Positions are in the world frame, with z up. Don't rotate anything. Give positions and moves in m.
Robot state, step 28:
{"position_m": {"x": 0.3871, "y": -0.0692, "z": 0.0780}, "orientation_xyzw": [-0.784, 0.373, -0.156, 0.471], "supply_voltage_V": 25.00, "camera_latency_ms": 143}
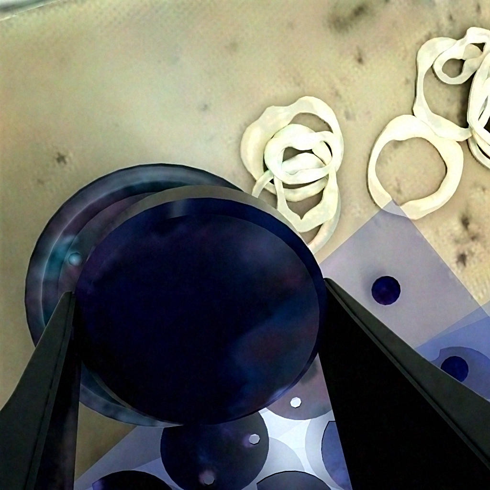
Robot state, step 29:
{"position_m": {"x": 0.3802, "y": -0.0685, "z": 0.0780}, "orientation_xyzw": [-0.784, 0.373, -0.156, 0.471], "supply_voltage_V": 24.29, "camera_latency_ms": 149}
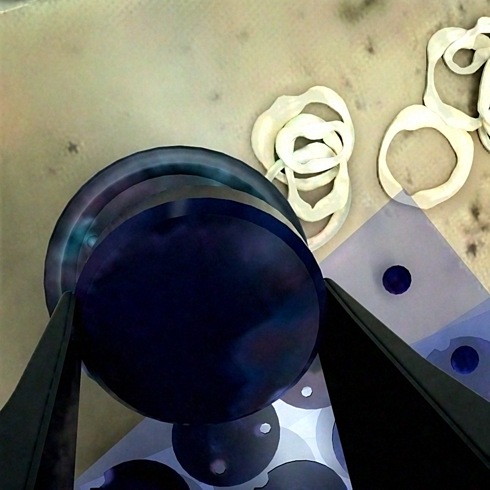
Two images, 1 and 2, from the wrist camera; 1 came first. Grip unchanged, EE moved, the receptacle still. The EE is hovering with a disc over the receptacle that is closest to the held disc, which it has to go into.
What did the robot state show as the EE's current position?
{"x": 0.3802, "y": -0.0685, "z": 0.0780}
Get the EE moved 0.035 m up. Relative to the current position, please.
{"x": 0.0000, "y": 0.0000, "z": 0.0350}
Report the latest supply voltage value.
24.29 V
